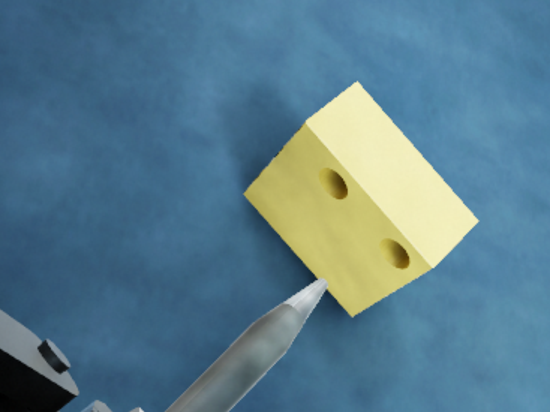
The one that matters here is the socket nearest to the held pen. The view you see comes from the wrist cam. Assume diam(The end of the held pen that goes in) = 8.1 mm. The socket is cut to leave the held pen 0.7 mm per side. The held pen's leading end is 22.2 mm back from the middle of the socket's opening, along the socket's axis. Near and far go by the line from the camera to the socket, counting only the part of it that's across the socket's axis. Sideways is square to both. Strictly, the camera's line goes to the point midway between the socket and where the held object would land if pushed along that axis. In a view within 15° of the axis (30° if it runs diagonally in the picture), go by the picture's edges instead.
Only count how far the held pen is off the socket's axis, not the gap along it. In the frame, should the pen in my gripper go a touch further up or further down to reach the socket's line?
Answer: down

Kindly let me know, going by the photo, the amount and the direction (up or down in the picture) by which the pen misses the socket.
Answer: Up, 7.0 mm

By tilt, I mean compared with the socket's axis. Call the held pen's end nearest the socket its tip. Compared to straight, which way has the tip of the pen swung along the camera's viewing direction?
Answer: Away from the camera

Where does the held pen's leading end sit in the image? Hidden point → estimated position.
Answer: [323, 282]

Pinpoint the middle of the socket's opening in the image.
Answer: [394, 253]

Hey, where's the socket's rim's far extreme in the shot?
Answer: [386, 261]

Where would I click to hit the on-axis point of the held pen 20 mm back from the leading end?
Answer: [272, 334]

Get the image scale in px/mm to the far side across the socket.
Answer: 2.2

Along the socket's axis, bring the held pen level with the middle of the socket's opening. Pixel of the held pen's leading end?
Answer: [379, 230]

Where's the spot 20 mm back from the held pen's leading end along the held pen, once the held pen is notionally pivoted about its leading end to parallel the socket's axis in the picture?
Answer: [266, 335]
